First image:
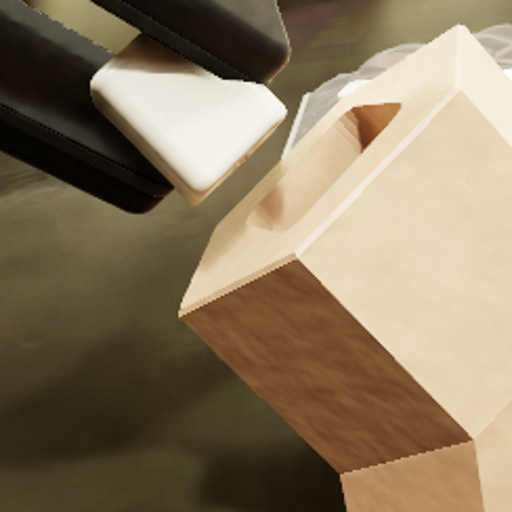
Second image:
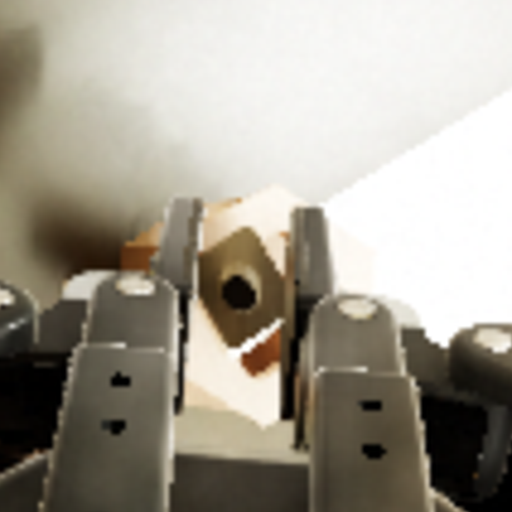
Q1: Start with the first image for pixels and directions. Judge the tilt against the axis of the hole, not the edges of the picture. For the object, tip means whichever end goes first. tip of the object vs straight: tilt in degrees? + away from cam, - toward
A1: -10°
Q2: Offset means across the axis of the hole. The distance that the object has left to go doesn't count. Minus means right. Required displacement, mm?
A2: -6.3 mm
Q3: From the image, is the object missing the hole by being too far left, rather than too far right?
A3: Yes
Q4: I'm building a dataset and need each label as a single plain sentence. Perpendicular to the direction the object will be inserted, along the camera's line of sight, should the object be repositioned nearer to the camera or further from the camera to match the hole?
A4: It should be repositioned nearer to the camera.
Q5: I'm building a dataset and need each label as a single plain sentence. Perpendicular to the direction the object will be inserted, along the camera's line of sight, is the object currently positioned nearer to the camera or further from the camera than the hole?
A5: It is positioned further from the camera.
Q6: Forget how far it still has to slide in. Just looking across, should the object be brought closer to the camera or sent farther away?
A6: closer
